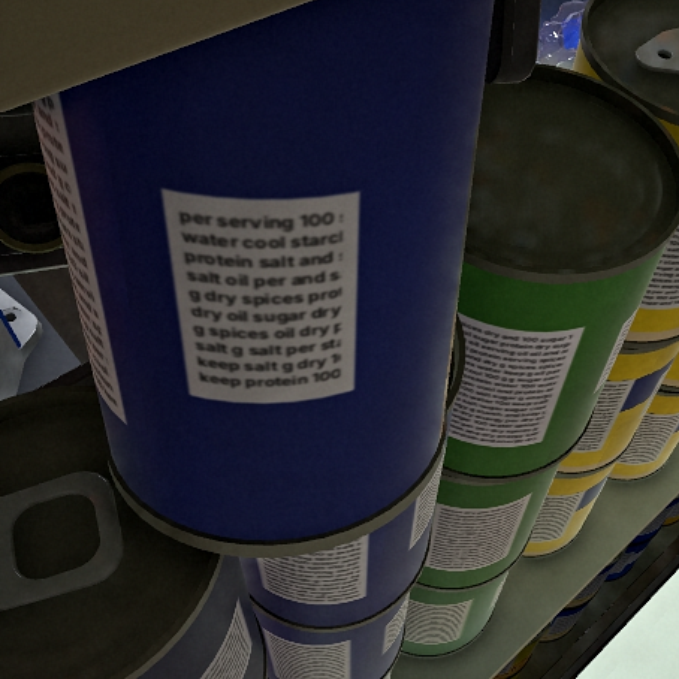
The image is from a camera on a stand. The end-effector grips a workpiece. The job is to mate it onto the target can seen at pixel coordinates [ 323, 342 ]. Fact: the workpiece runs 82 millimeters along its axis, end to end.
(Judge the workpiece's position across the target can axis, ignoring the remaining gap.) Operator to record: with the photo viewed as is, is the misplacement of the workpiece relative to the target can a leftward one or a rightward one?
Leftward
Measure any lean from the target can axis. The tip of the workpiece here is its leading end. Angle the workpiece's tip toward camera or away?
away
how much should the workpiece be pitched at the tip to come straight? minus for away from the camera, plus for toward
-14.0°
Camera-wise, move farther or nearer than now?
Farther
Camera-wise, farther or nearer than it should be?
Nearer
